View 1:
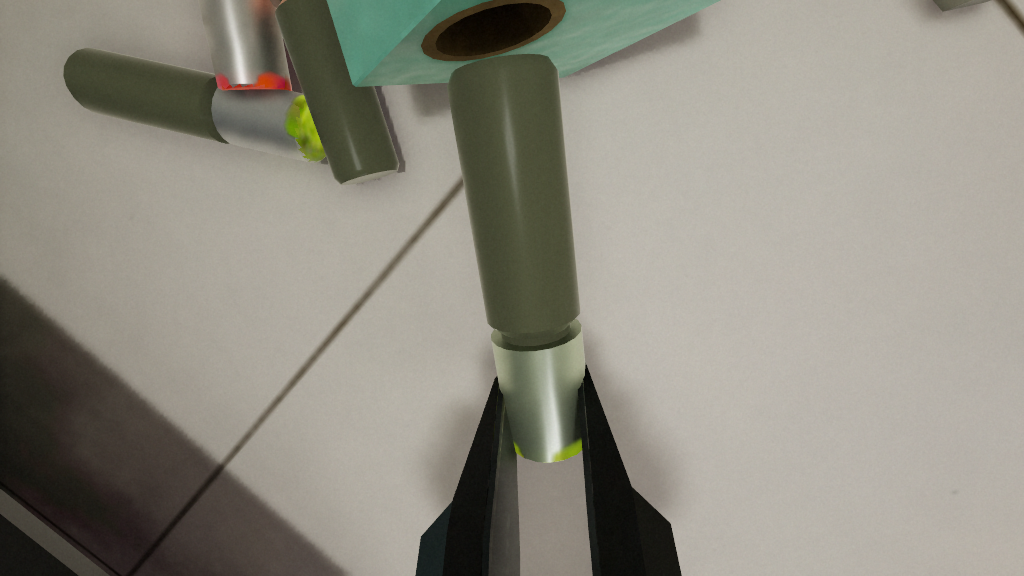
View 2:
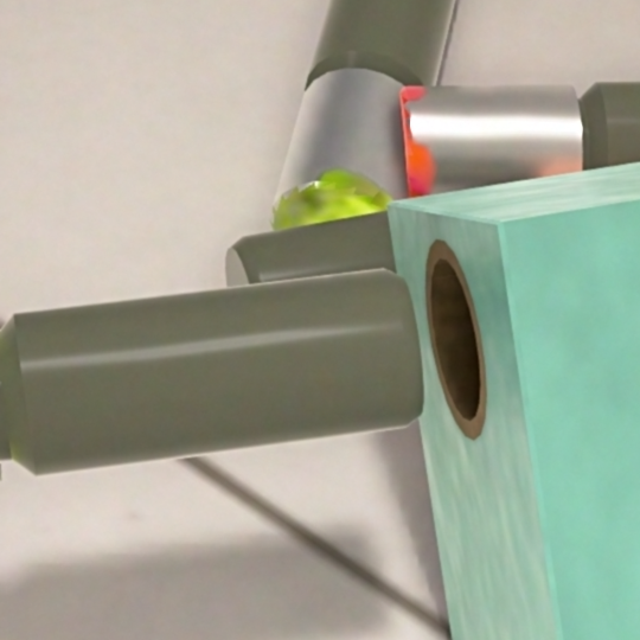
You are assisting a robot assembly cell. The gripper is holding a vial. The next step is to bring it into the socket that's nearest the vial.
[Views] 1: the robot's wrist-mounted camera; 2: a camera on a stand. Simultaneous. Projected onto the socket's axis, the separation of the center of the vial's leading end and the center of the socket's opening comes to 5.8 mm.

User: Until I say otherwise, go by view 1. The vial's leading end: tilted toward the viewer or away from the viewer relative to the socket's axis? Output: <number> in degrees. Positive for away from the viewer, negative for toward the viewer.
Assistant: -3
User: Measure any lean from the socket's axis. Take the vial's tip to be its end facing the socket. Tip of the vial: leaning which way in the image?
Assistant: Right
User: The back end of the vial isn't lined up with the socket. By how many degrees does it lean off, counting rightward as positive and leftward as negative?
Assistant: -6°
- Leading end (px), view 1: [500, 68]
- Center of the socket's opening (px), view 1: [493, 32]
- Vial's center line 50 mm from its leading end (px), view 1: [535, 326]
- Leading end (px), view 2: [410, 345]
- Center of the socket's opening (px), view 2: [455, 339]
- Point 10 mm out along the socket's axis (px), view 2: [377, 353]
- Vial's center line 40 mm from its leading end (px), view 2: [82, 388]
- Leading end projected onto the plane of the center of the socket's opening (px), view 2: [455, 338]
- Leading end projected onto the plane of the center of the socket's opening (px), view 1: [492, 32]
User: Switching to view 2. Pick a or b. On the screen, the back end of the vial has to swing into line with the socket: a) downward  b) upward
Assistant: a
